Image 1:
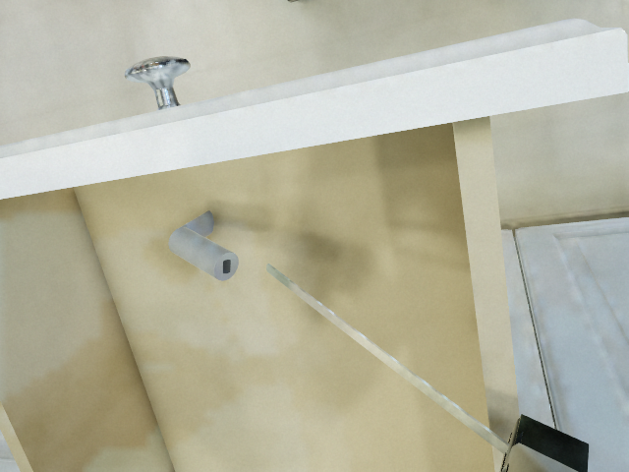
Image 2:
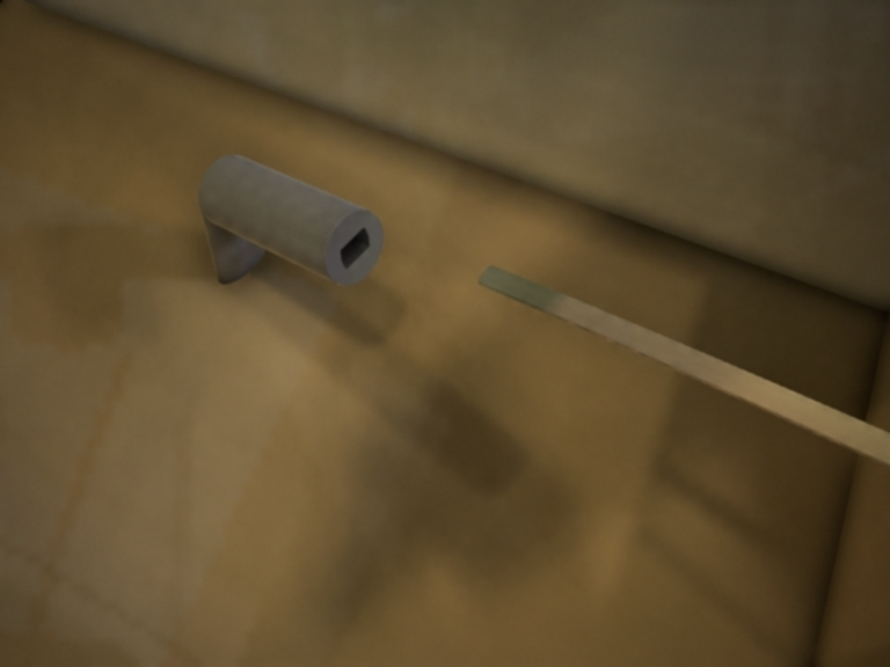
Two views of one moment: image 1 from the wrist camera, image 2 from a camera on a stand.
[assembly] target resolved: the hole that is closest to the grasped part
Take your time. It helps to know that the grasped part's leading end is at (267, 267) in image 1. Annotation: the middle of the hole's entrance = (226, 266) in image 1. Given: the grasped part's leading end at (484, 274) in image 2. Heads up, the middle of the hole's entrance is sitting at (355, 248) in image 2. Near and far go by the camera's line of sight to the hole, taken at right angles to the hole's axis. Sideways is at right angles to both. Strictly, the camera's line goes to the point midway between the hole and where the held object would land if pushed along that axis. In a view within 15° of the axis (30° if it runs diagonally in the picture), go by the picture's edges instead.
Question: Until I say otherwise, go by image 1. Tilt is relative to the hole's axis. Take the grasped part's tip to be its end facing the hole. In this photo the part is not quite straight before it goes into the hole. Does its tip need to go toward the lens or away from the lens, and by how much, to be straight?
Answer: Toward the lens, 2°
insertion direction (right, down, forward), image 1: [-0.74, -0.32, 0.59]
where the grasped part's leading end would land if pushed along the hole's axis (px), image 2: (389, 233)
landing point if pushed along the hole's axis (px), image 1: (233, 249)
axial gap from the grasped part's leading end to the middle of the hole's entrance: 26.3 mm
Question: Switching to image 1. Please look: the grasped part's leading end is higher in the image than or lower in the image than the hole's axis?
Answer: higher
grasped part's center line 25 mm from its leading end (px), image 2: (579, 317)
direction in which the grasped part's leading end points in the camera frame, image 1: [-0.66, -0.41, 0.63]
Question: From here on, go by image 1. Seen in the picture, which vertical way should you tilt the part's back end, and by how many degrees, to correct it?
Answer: Up, 7°
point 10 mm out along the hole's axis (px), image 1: (239, 273)
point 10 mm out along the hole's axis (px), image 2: (389, 264)
